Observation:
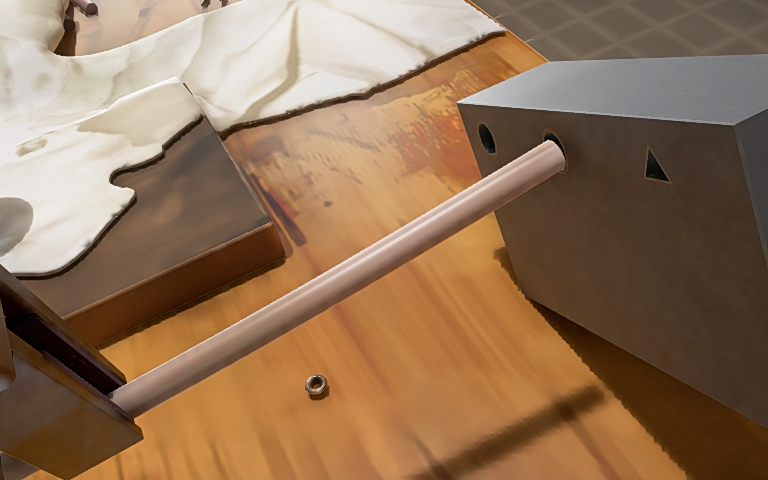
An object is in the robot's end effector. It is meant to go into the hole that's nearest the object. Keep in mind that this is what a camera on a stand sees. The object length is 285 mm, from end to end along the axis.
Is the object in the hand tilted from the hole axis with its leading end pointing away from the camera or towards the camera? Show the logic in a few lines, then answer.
Leading end at [557, 153]
50 mm back along its center line: [402, 242]
If it were straight, that would be at [397, 228]
The difference has a component of 2.8 px away from the camera
At about 0.82 px/mm, that's 2.8 / 0.82 = 3.4 mm
Its rear end leans asin(3.4 / 50) = 4° that way, so its leading end points towards the camera
Final answer: Towards
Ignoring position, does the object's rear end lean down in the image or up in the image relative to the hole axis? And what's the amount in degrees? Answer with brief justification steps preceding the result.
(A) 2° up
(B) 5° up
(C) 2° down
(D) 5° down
Leading end at [557, 153]
50 mm back along its center line: [402, 242]
If it were straight, that would be at [397, 228]
The difference has a component of 15.4 px down in the image
At about 3.74 px/mm, that's 15.4 / 3.74 = 4.1 mm
Its rear end leans asin(4.1 / 50) = 5° that way, so its leading end points up in the image
Final answer: D
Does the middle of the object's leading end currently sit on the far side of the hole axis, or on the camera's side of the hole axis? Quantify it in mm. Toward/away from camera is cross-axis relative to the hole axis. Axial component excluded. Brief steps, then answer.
Leading end at [557, 153], hole at [554, 151]
Gap along the axis ≈ 3.9 mm
Pushed straight in, it lands at [569, 148]
Its miss has a component of 14.2 px towards the camera
Scale that way ≈ 1.56 px/mm
Offset = 14.2 / 1.56 = 9.1 mm
Final answer: Camera's side, 9.1 mm
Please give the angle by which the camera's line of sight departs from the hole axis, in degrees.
65°
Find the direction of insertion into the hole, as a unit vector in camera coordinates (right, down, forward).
[0.89, -0.42, 0.20]
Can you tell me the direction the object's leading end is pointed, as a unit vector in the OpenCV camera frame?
[0.86, -0.49, 0.13]
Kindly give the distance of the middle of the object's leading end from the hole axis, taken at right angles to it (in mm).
9.2 mm
